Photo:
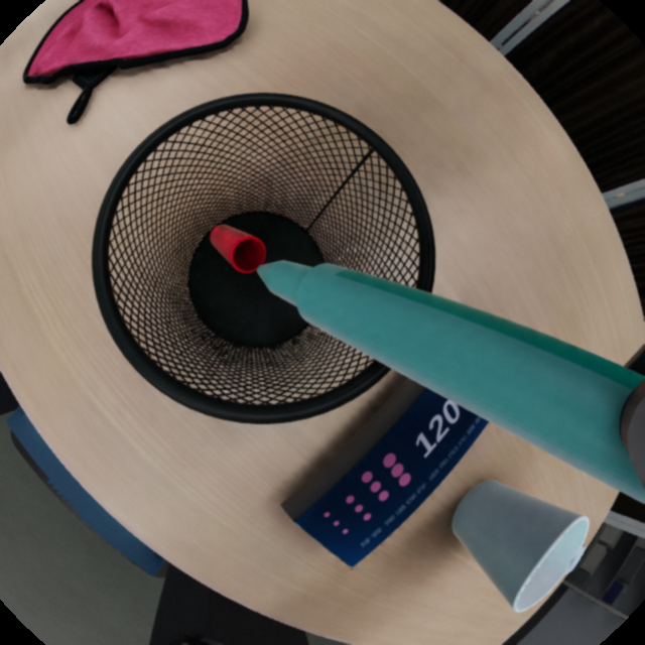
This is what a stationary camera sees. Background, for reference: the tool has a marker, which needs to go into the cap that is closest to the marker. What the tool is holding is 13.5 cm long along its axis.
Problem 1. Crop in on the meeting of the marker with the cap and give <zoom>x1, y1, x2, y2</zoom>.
<zoom>170, 180, 320, 330</zoom>
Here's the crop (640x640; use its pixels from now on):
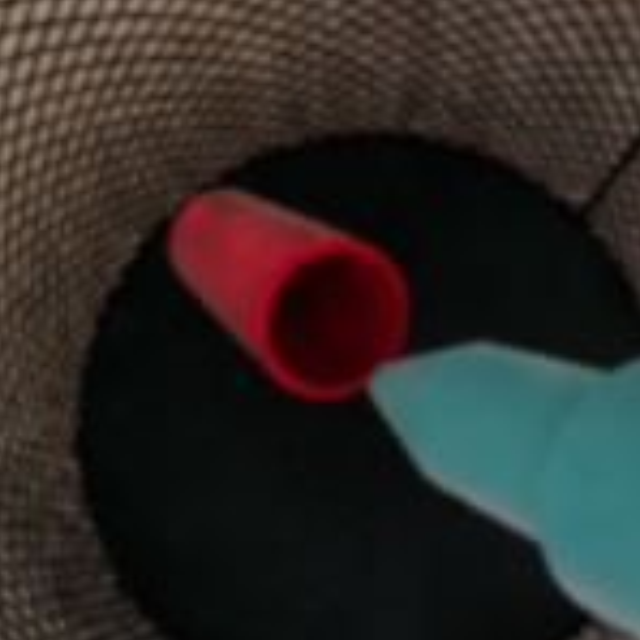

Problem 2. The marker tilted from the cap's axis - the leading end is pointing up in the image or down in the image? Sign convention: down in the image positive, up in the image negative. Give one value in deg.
6

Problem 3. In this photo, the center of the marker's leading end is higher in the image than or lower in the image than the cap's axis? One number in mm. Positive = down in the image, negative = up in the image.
-1.8

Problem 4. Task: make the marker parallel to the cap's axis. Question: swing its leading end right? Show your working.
Leading end at (383, 382)
30 mm back along its center line: (596, 467)
If it were straight, that would be at (569, 522)
The difference has a component of 30.7 px right
At about 14.19 px/mm, that's 30.7 / 14.19 = 2.2 mm
Its back end leans asin(2.2 / 30) = 4° that way, so its leading end points left
Final answer: yes
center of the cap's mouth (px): (335, 320)
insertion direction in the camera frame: [-0.56, -0.43, 0.71]
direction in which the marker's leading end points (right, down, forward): [-0.61, -0.32, 0.72]
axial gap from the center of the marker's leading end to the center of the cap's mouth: 23.7 mm
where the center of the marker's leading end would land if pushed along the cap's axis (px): (291, 313)
